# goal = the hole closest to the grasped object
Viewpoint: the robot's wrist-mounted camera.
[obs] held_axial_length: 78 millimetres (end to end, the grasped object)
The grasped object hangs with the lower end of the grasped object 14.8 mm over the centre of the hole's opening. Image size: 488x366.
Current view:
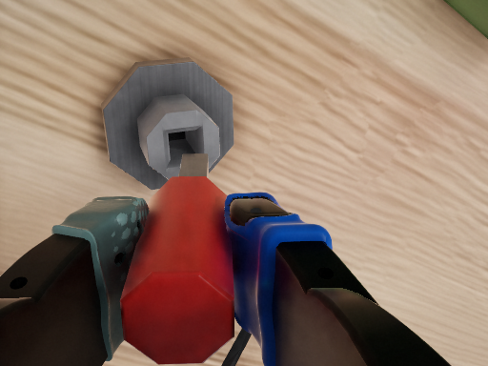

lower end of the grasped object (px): [195, 163]
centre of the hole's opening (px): [184, 146]
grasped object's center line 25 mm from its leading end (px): [192, 196]
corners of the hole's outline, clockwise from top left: [164, 131], [201, 127], [203, 161], [167, 166]
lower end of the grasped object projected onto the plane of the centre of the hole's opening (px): [185, 147]
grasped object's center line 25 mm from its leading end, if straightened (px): [218, 197]
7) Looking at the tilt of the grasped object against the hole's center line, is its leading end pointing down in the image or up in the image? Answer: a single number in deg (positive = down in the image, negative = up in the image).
+2
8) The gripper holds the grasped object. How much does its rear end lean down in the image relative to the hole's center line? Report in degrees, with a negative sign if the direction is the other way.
-2
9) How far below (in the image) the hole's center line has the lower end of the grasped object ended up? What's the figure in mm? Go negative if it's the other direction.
0
